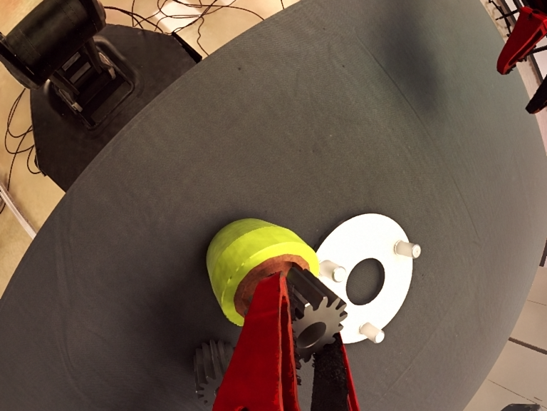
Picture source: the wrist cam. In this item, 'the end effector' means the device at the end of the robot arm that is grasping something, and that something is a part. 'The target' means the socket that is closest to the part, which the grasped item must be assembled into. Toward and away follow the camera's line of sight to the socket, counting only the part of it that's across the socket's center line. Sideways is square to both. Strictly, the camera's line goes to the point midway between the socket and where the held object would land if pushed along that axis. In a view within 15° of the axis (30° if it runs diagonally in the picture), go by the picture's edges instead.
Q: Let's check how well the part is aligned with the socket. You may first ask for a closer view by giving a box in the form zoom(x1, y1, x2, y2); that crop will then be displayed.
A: zoom(140, 180, 330, 370)
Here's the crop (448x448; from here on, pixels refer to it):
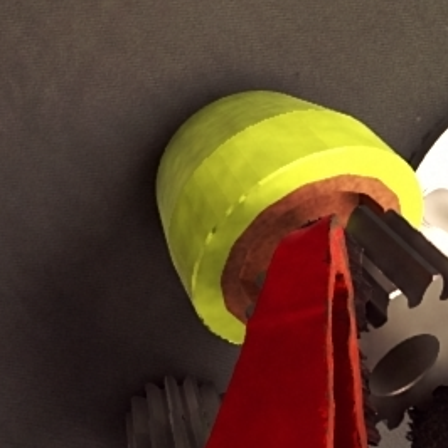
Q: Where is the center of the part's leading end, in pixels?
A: (337, 289)
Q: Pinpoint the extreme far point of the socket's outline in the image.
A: (345, 295)
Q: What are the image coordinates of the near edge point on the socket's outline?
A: (283, 213)
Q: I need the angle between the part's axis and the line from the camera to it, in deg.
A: 50 degrees
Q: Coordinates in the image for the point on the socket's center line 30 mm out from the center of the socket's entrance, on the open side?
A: (379, 339)
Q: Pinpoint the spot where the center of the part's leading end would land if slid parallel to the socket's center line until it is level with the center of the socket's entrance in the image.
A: (287, 223)
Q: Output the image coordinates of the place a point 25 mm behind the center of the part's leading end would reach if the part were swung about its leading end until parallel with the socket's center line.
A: (403, 372)
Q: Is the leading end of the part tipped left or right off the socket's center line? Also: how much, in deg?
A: Left, 2 degrees
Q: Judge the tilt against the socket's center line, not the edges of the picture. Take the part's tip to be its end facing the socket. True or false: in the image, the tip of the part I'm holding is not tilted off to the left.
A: False
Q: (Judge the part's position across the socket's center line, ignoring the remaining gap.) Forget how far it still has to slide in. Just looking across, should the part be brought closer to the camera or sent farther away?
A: farther away
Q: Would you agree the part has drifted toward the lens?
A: Yes
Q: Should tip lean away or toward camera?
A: toward
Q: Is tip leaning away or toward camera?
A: away
